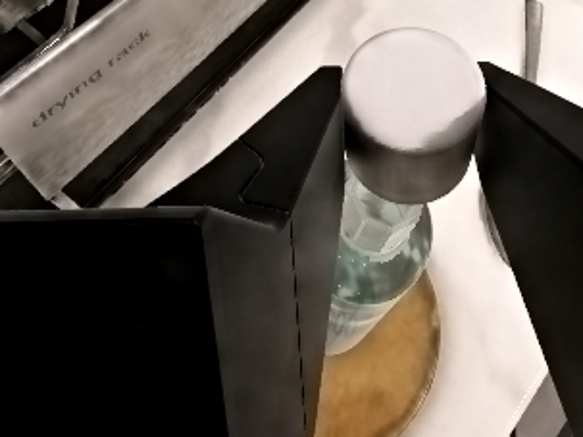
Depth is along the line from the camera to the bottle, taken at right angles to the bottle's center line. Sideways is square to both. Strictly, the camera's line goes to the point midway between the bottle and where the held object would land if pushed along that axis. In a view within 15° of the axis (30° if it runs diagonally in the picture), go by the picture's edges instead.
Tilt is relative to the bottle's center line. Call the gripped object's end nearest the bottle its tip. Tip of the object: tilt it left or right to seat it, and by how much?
Left by 9°

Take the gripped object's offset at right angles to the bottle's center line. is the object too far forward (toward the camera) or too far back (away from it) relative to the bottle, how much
too far forward, 3.7 mm

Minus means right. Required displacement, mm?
-1.5 mm

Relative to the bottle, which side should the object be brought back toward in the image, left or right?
Right
